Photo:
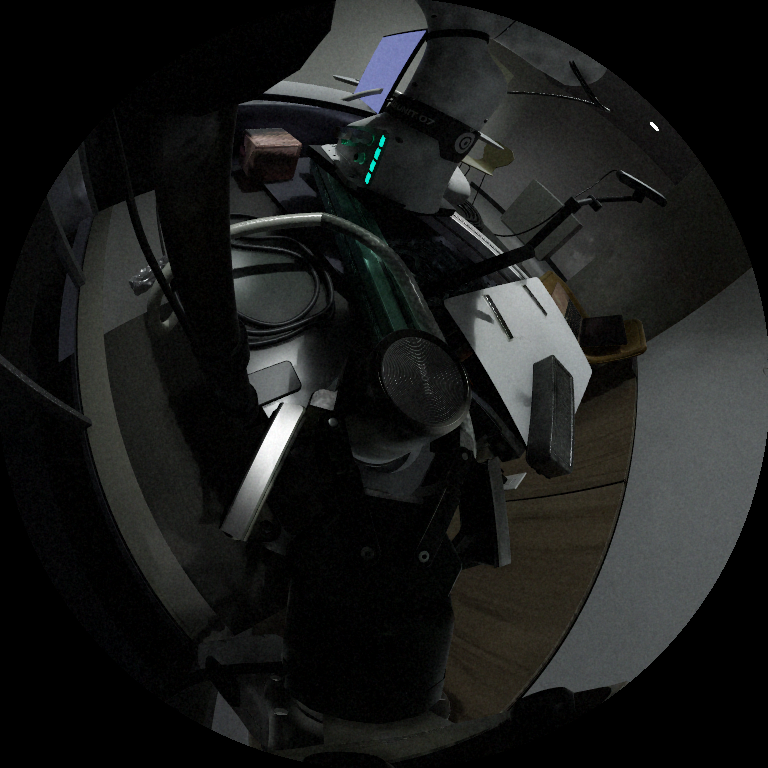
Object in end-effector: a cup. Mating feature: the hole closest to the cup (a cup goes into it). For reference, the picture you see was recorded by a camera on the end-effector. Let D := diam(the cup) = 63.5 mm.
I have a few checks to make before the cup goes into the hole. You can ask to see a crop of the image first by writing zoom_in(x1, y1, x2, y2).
zoom_in(260, 310, 470, 520)
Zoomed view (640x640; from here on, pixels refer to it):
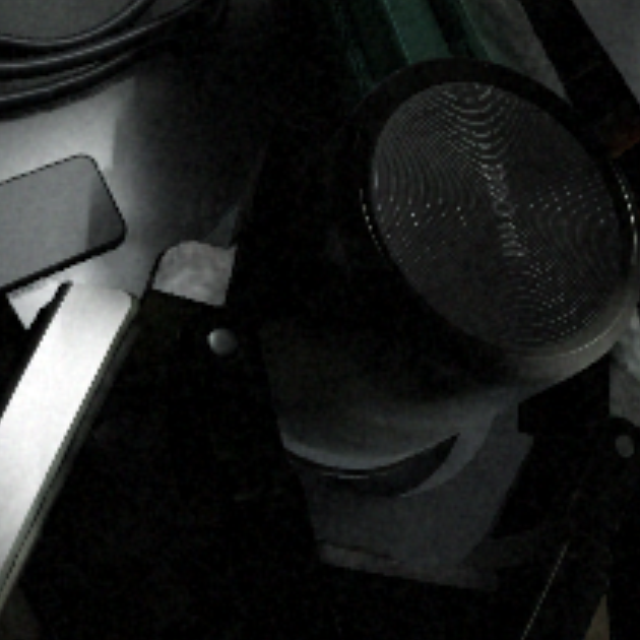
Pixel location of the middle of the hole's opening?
(383, 363)
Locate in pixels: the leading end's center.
(345, 338)
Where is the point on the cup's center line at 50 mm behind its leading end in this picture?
(449, 252)
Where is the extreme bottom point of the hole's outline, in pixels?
(383, 497)
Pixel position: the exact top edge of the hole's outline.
(383, 240)
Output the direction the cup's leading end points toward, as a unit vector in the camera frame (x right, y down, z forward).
[-0.40, 0.41, 0.82]
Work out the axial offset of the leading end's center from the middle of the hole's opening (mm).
13.8 mm
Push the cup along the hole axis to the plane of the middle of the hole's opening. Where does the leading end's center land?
(324, 353)
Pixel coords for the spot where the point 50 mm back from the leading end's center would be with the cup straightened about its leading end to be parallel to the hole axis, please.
(448, 261)
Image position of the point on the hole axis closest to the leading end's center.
(407, 349)
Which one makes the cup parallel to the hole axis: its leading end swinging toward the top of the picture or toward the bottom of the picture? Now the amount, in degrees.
up, 2.0°
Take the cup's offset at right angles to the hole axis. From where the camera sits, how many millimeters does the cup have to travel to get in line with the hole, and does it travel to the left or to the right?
15.4 mm, to the right
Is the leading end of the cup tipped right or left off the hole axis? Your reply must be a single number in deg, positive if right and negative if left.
-0.3
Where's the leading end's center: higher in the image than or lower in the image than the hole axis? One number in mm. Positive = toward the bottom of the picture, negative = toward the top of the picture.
-0.9
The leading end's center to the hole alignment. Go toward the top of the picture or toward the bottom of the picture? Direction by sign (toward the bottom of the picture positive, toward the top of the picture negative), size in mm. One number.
0.9
